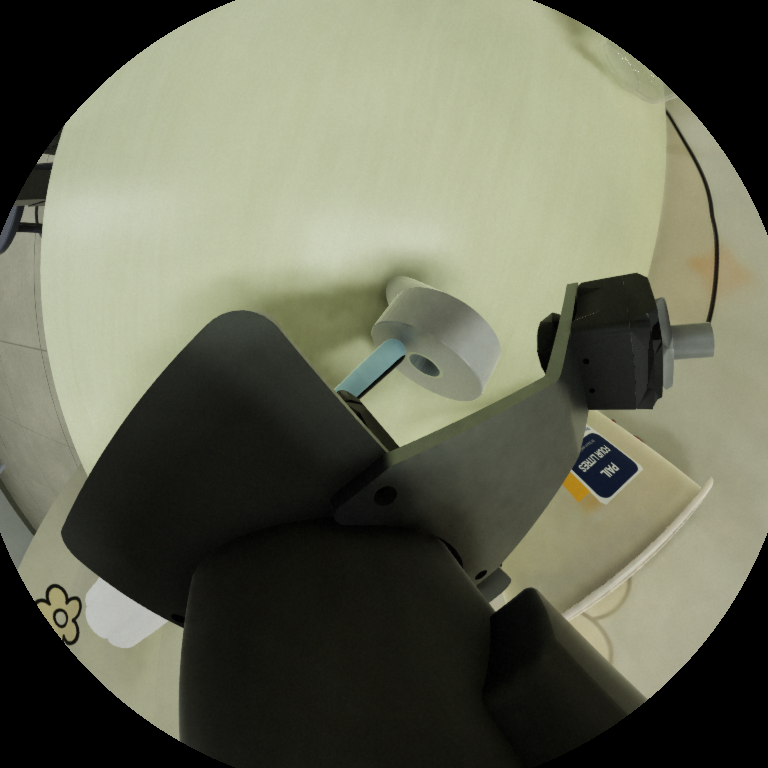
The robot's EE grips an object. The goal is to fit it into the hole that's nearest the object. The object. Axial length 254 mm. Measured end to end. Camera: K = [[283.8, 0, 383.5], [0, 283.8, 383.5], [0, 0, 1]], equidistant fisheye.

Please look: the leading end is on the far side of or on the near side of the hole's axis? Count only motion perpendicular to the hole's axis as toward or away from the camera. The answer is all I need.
Near side
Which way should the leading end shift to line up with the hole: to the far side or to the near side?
Far side
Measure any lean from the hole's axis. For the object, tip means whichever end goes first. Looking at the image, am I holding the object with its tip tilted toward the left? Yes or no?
No
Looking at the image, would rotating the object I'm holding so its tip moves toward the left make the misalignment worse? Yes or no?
No
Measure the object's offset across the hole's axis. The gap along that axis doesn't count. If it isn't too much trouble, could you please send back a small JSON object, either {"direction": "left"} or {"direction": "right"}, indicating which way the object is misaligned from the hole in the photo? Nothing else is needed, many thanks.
{"direction": "left"}
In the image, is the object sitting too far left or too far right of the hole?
Left
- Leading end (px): [401, 343]
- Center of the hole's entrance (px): [424, 365]
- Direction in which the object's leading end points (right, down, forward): [0.71, -0.65, 0.27]
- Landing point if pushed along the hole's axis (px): [402, 342]
